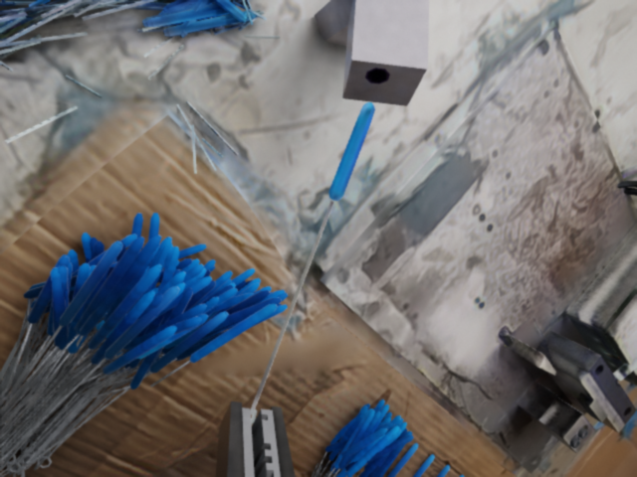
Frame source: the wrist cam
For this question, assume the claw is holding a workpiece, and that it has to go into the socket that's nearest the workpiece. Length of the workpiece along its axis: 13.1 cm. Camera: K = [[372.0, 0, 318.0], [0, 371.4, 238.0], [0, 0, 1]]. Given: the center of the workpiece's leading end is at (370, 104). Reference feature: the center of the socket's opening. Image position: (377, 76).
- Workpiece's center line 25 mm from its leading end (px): (350, 156)
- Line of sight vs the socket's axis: 53°
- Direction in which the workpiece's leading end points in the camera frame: [0.35, -0.91, 0.22]
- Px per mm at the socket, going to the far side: 1.6
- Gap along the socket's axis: 12.1 mm
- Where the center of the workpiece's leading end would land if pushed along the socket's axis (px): (372, 78)
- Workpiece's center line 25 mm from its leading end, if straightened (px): (367, 160)
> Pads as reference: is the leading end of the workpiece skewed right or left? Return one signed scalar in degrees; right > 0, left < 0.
8
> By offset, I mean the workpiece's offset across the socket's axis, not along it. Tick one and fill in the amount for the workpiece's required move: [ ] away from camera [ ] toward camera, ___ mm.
Toward camera, 1.6 mm
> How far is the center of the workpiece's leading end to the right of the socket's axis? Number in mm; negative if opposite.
-2.2
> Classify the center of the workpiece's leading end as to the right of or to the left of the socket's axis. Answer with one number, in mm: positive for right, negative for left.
-2.2
